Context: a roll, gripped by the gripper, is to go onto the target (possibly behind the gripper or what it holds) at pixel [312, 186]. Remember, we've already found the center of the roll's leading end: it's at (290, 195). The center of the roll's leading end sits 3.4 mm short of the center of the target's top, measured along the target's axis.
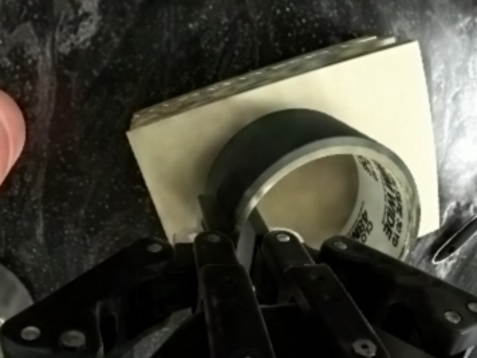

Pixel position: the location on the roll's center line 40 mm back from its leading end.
(320, 234)

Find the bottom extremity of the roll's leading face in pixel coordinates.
(277, 271)

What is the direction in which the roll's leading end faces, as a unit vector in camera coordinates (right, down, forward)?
[0.03, -0.38, 0.93]

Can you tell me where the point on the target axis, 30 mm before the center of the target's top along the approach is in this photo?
(335, 210)

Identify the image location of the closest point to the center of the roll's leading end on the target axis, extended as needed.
(314, 188)

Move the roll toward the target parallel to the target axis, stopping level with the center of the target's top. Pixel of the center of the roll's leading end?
(288, 193)

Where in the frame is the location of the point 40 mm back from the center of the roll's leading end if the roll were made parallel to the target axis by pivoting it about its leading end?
(319, 232)

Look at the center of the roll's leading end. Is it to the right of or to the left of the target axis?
left

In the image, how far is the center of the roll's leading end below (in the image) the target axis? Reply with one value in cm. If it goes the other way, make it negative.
+0.4

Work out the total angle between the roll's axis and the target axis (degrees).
1.9°
